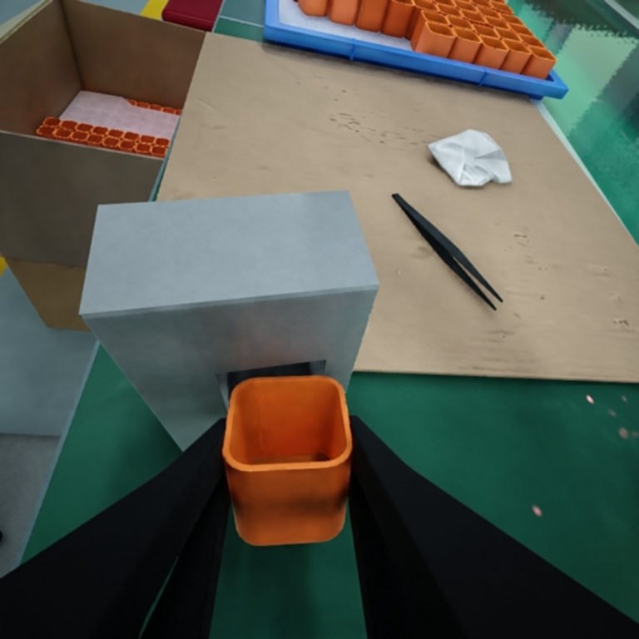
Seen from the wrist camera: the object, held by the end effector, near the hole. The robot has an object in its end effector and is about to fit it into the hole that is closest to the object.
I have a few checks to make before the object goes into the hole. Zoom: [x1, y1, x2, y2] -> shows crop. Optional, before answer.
[160, 290, 420, 550]
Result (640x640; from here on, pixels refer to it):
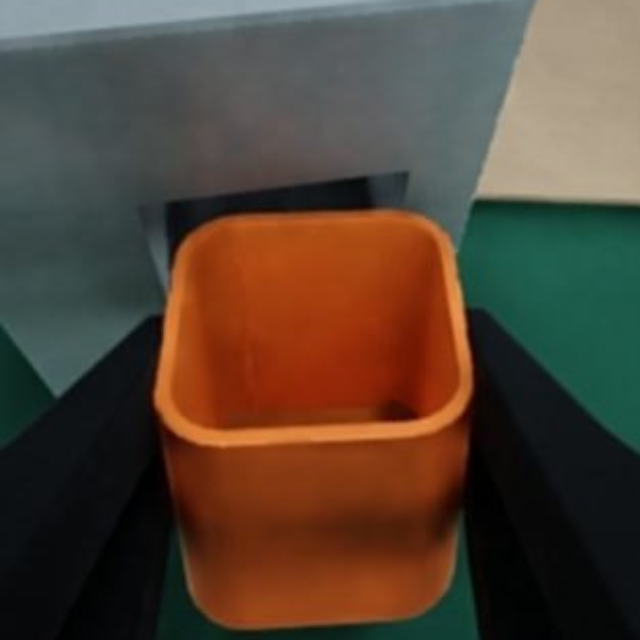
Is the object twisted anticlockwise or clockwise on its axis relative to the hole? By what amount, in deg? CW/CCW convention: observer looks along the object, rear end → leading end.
0°
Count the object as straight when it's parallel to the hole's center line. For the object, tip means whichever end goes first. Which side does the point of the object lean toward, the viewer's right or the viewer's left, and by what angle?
The viewer's right, 6°
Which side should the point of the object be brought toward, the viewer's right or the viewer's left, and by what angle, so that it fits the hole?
The viewer's left, 6°
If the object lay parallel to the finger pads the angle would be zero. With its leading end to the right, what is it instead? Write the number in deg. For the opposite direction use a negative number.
-1
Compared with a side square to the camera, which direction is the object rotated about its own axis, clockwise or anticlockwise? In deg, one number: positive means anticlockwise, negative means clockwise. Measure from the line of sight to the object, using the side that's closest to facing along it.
1
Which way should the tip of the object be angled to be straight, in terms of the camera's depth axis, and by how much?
Toward the camera, 24°
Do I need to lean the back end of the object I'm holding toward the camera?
No.
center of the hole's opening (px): (279, 249)
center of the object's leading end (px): (317, 312)
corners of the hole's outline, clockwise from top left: (135, 206), (410, 170), (389, 282), (171, 315)
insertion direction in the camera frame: [-0.18, -0.82, 0.54]
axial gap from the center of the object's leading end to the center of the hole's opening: 9.5 mm
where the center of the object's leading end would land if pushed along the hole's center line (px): (307, 245)
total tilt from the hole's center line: 25°
